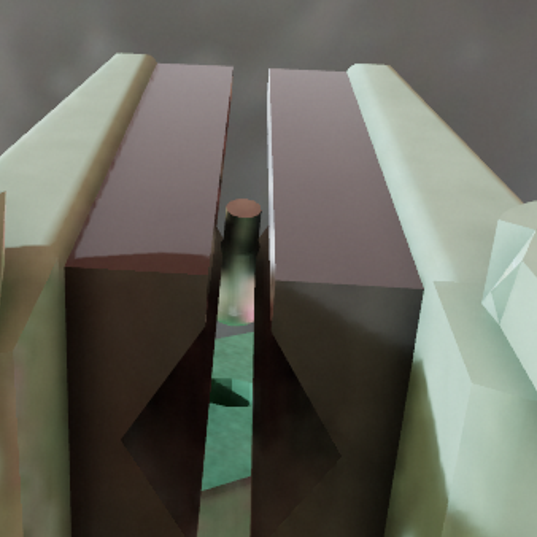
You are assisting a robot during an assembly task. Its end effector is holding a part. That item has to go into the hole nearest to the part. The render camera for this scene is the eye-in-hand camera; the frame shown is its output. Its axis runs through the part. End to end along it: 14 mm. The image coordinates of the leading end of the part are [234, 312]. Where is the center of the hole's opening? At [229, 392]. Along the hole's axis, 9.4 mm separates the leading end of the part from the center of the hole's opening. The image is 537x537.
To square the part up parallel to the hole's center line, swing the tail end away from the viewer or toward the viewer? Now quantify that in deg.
21° away
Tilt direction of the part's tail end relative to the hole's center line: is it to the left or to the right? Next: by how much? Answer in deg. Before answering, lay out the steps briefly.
Leading end at [234, 312]
10 mm back along its center line: [241, 237]
If it were straight, that would be at [242, 223]
The difference has a component of 0.1 px to the right
At about 9.58 px/mm, that's 0.1 / 9.58 = 0.0 mm
Its tail end leans asin(0.0 / 10) = 0° that way
=> 0°
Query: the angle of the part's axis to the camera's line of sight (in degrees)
51
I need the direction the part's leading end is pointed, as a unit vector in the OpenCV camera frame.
[-0.02, 0.78, 0.62]
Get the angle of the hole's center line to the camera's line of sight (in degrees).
68
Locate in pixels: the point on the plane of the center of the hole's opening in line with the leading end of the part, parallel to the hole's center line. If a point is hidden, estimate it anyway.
[227, 392]
